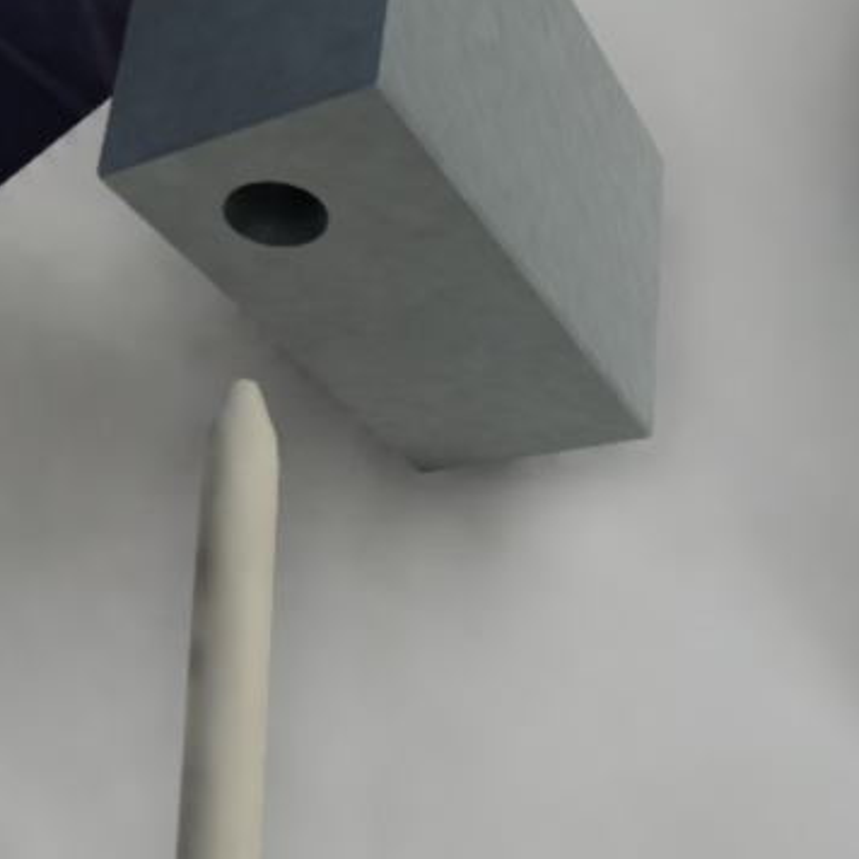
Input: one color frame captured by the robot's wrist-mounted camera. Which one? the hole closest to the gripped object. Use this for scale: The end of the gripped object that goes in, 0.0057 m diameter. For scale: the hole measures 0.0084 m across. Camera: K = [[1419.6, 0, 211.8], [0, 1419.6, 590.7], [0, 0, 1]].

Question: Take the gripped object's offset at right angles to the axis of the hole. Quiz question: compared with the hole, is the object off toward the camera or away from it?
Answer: Toward it

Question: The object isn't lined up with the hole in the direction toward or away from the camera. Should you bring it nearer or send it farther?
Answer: Farther

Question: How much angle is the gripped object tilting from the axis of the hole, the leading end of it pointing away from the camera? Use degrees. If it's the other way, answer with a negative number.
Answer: -6.3

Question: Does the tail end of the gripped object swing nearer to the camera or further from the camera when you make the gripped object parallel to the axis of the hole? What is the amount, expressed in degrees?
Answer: nearer, 6.3°

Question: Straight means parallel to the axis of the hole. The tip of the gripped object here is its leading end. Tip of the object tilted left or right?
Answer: Left

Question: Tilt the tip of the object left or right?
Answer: Right
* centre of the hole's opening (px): [275, 215]
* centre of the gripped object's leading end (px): [244, 384]
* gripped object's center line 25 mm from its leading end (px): [224, 719]
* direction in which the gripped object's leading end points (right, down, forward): [0.06, -0.97, 0.24]
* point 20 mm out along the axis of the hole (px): [241, 439]
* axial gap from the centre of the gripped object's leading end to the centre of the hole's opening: 16.4 mm
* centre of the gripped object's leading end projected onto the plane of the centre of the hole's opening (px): [272, 200]
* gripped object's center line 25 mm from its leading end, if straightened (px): [194, 707]
